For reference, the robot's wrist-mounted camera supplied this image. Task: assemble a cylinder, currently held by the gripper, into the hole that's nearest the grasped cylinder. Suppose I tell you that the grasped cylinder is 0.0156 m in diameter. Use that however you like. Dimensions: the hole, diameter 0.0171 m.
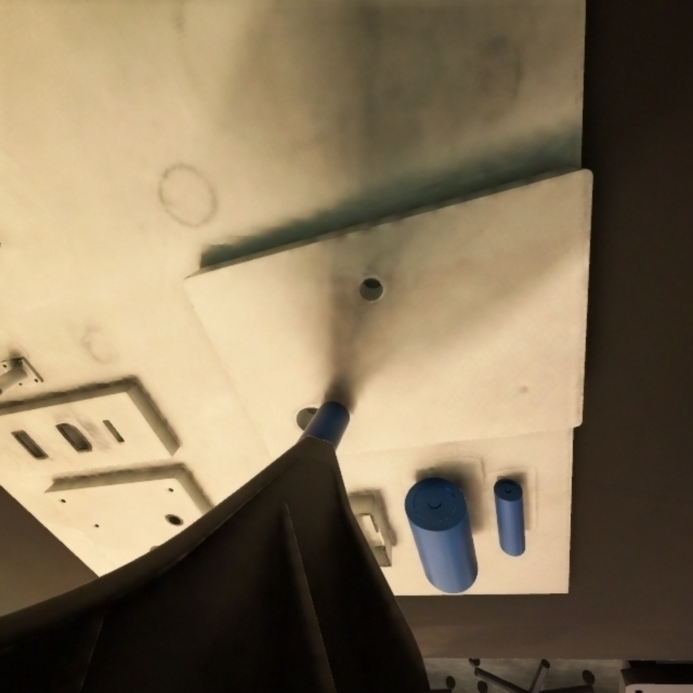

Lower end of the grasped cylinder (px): [334, 415]
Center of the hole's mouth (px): [313, 421]
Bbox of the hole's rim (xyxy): [296, 407, 330, 434]
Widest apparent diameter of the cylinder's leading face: 33 px
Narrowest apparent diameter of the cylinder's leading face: 27 px
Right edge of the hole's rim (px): [330, 425]
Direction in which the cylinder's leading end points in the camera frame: [0.27, -0.35, 0.90]
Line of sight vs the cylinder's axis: 37 degrees
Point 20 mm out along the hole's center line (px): [304, 452]
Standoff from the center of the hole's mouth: 3.4 mm
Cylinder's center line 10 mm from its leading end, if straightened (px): [330, 430]
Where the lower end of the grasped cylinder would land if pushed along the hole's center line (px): [335, 410]
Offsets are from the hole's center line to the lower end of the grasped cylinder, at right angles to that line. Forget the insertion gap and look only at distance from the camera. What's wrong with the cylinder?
Too close to the camera.
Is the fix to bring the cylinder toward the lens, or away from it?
Away from the lens, 10.2 mm.
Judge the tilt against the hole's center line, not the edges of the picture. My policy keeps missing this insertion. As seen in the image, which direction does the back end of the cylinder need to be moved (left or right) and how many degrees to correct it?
Right, 10 degrees
